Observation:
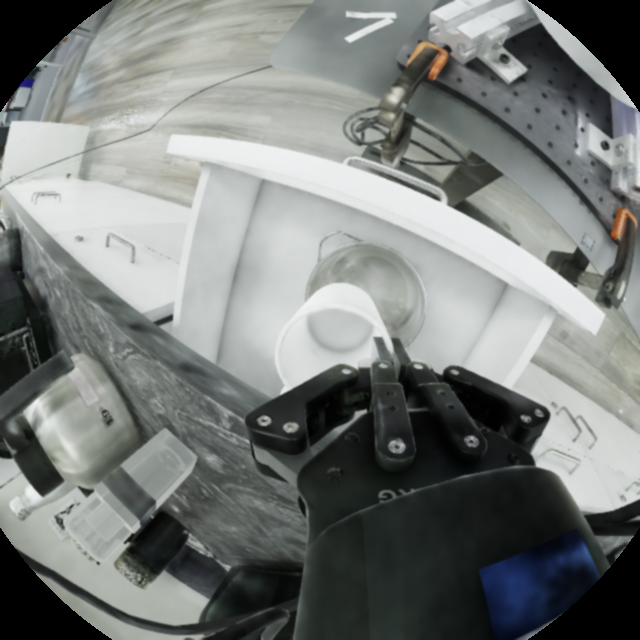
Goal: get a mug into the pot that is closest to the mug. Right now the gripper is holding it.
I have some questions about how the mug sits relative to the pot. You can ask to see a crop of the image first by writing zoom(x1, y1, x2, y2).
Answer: zoom(260, 210, 480, 430)
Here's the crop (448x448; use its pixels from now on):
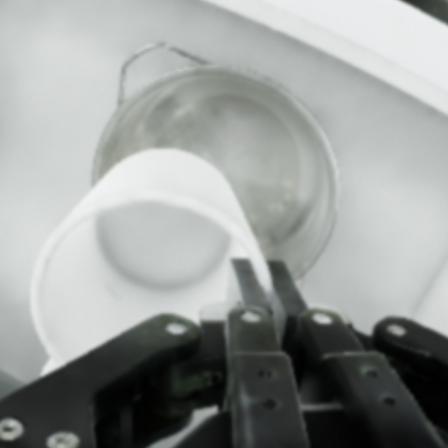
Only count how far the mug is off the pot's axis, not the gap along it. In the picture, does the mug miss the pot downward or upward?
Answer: It misses downward in the picture.
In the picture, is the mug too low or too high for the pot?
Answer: It's too low in the picture.
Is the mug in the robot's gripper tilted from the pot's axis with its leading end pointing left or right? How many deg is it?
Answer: left, 10°
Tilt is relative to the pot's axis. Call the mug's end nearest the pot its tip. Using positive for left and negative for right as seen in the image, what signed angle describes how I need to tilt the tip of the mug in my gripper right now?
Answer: -10°
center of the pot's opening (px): (211, 193)
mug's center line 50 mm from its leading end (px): (157, 267)
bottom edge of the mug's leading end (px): (162, 289)
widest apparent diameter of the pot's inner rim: 235 px
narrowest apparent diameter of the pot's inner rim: 225 px
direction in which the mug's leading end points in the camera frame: [0.12, -0.32, 0.94]
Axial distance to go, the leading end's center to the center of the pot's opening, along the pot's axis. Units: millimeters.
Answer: Can't tell exactly at this size: probably 11 to 38 mm. A closer look would settle it.
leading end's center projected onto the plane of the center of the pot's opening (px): (177, 204)
